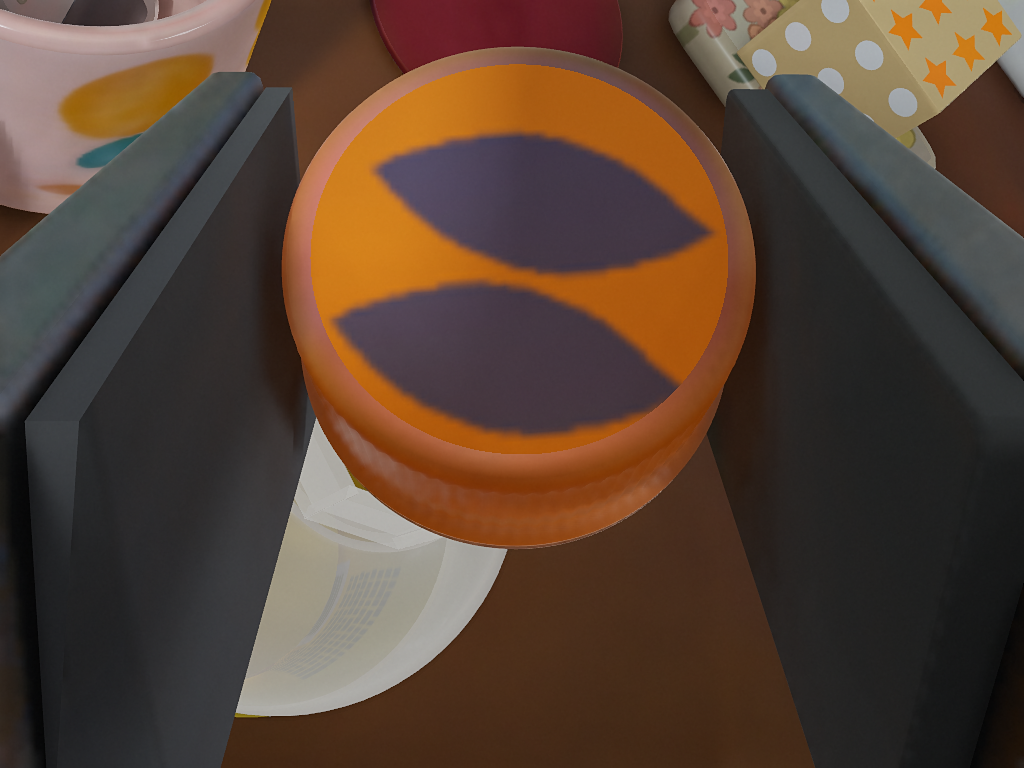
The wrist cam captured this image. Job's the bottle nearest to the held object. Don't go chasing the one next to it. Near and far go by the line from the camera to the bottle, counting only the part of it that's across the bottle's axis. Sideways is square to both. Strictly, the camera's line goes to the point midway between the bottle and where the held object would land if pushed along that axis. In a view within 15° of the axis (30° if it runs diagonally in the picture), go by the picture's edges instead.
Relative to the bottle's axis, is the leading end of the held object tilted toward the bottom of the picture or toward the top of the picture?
down
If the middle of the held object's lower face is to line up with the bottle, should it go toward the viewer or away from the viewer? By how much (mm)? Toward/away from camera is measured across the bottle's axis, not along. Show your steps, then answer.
Leading end at [514, 342], bottle at [436, 391]
Gap along the axis ≈ 21.3 mm
Pushed straight on, it lands at [427, 394]
Its miss has a component of 9.6 px toward the viewer
Scale that way ≈ 9.28 px/mm
Offset = 9.6 / 9.28 = 1.0 mm
So: away, 1.0 mm
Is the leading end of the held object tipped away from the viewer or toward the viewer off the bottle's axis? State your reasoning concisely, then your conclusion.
Leading end at [514, 342]
10 mm back along its center line: [516, 301]
If it were straight, that would be at [569, 309]
The difference has a component of 35.4 px toward the viewer
At about 11.76 px/mm, that's 35.4 / 11.76 = 3.0 mm
Its tail end leans asin(3.0 / 10) = 17° that way, so its leading end points away from the viewer
So: away
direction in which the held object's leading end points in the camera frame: [-0.02, 0.26, 0.96]
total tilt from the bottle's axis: 23°
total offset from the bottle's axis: 1.1 mm
